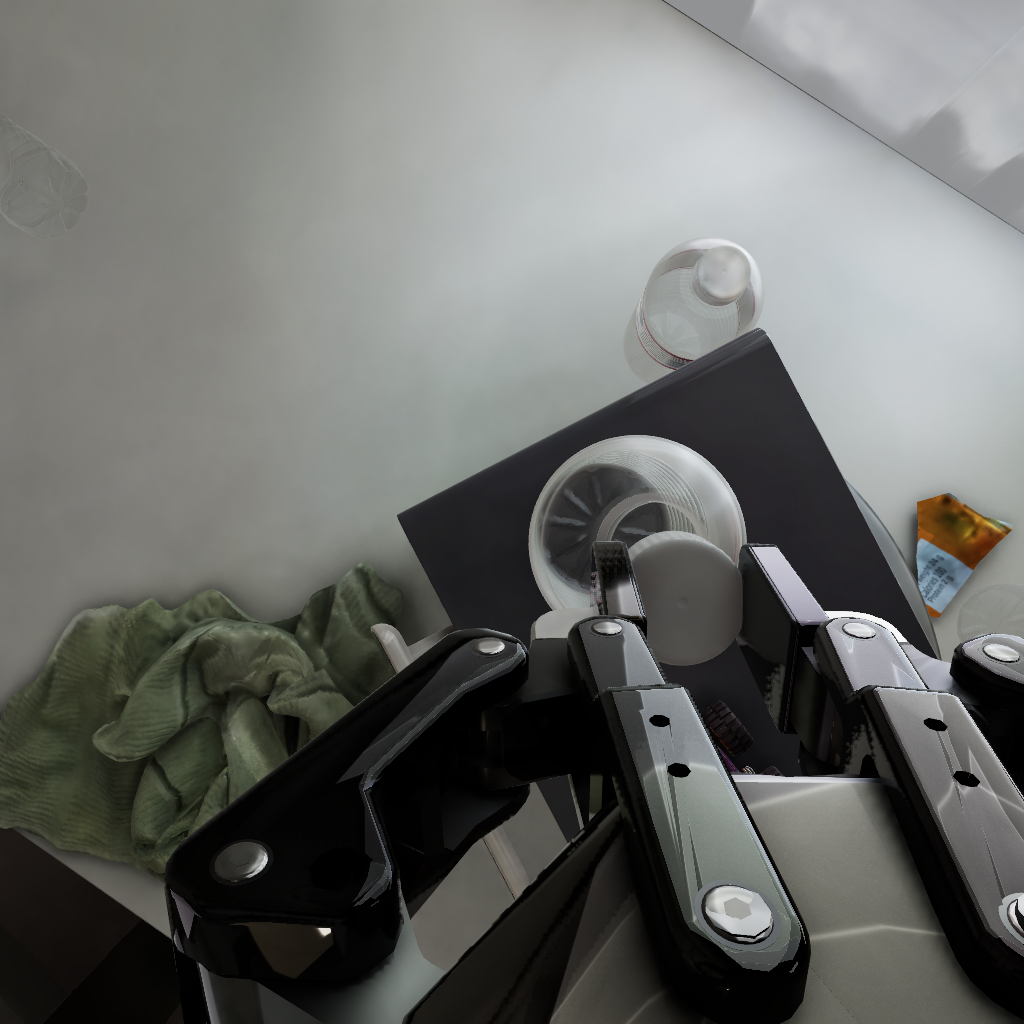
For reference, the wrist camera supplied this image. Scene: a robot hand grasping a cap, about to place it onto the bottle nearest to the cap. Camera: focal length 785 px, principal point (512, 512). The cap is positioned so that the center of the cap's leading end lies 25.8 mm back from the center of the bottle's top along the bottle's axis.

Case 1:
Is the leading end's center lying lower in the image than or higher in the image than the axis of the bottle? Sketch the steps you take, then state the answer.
Leading end at (672, 592), bottle at (652, 548)
Gap along the axis ≈ 25.8 mm
Pushed straight on, it lands at (656, 580)
Its miss has a component of 31.7 px toward the bottom of the picture
Scale that way ≈ 3.93 px/mm
Offset = 31.7 / 3.93 = 8.1 mm
Answer: Lower

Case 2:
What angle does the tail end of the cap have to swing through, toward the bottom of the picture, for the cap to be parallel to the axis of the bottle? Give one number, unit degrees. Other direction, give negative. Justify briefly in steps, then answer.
Leading end at (672, 592)
10 mm back along its center line: (680, 600)
If it were straight, that would be at (680, 598)
The difference has a component of 2.0 px toward the bottom of the picture
At about 4.78 px/mm, that's 2.0 / 4.78 = 0.4 mm
Its tail end leans asin(0.4 / 10) = 2° that way, so its leading end points toward the top of the picture
Answer: -2
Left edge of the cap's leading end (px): (610, 592)
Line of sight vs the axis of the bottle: 9°
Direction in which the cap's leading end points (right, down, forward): [0.05, -0.06, 1.00]
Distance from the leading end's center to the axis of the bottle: 8.1 mm
